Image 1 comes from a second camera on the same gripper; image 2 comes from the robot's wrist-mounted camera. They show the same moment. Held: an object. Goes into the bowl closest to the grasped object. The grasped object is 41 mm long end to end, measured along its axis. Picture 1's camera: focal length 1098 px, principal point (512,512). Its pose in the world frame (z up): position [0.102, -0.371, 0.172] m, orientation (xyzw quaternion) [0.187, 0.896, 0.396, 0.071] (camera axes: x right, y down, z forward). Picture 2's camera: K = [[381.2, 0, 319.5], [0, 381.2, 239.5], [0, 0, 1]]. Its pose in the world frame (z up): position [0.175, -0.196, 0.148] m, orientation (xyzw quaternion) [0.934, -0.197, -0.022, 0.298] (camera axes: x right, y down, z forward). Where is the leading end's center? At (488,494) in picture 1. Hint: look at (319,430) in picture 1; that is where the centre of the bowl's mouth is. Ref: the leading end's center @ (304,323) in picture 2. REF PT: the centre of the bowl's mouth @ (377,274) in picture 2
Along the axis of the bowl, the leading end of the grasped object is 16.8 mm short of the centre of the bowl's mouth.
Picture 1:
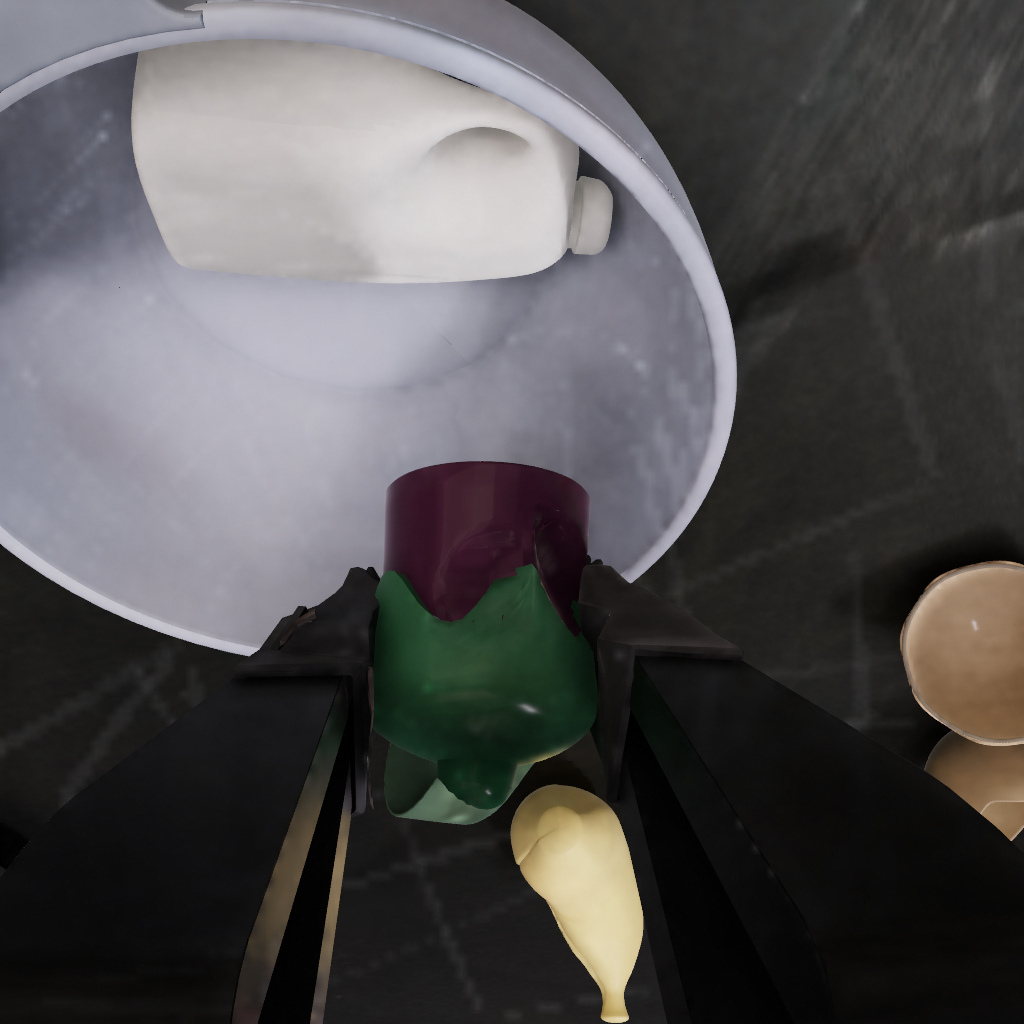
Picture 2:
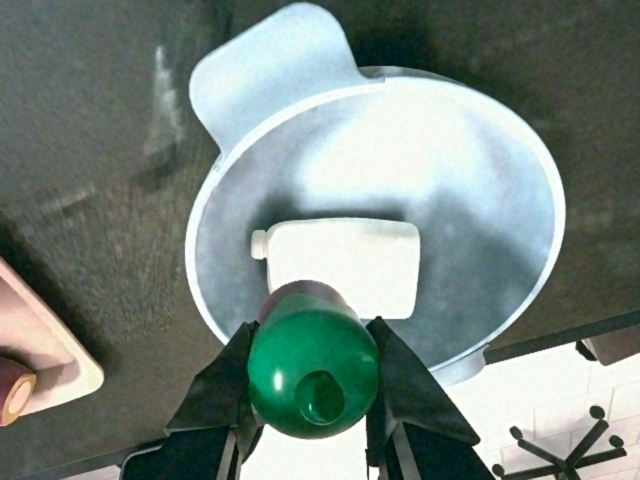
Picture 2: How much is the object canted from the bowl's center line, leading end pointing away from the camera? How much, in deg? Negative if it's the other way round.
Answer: 22.7
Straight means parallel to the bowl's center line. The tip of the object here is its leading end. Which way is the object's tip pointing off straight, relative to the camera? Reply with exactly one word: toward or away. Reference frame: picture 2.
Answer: away
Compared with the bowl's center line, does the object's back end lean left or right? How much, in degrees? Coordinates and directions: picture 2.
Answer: Right, 6.4 deg
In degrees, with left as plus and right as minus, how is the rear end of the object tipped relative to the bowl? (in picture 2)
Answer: -6.4°
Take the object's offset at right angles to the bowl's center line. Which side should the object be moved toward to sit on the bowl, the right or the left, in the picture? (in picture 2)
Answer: right
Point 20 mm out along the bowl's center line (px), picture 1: (304,532)
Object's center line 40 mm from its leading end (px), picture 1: (478,803)
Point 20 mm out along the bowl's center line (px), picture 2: (392,319)
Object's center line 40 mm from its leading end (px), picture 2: (320,410)
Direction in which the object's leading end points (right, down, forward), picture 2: [-0.11, -0.19, 0.97]
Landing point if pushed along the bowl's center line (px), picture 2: (302,285)
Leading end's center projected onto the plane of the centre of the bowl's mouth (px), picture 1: (487,409)
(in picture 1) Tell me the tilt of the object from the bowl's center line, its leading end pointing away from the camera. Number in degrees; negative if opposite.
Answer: -23.5
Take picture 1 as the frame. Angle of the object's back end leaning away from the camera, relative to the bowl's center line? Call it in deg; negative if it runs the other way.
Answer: 23.5
